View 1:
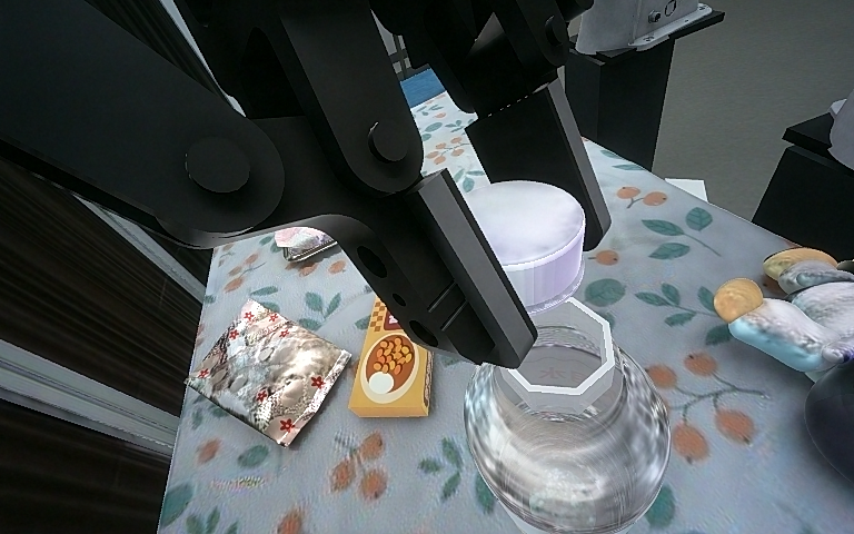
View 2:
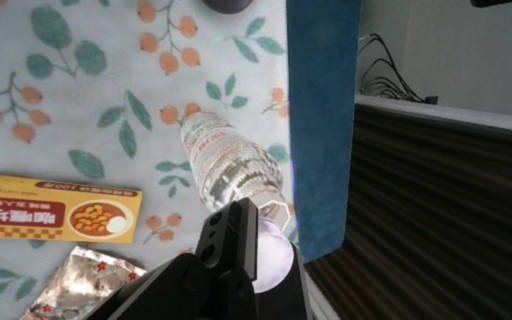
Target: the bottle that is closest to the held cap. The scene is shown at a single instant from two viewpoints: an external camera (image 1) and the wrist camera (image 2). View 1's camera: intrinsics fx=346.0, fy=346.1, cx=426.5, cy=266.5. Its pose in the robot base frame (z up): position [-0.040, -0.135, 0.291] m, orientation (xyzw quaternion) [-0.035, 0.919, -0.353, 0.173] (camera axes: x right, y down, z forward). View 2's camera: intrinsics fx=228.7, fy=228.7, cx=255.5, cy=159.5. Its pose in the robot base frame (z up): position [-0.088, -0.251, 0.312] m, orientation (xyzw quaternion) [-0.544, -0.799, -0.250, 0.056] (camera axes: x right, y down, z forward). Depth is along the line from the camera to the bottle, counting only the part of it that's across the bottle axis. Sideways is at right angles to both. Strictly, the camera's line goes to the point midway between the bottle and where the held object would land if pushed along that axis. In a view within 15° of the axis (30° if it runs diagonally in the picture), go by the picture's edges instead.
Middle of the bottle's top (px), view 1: (551, 340)
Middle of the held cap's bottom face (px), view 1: (509, 265)
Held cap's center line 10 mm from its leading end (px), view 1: (506, 231)
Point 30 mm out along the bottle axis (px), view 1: (543, 246)
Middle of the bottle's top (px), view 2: (270, 220)
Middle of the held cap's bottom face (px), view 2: (253, 245)
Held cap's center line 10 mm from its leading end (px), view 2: (259, 259)
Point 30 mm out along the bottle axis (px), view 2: (299, 260)
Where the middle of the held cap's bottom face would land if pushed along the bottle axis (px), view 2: (245, 230)
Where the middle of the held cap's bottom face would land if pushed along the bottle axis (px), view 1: (515, 297)
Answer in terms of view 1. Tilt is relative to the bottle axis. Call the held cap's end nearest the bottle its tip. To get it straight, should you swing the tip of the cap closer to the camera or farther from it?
farther
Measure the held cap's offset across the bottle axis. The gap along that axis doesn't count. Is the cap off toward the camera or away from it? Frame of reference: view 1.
away
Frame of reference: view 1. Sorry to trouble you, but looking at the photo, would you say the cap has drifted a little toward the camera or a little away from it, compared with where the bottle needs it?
away
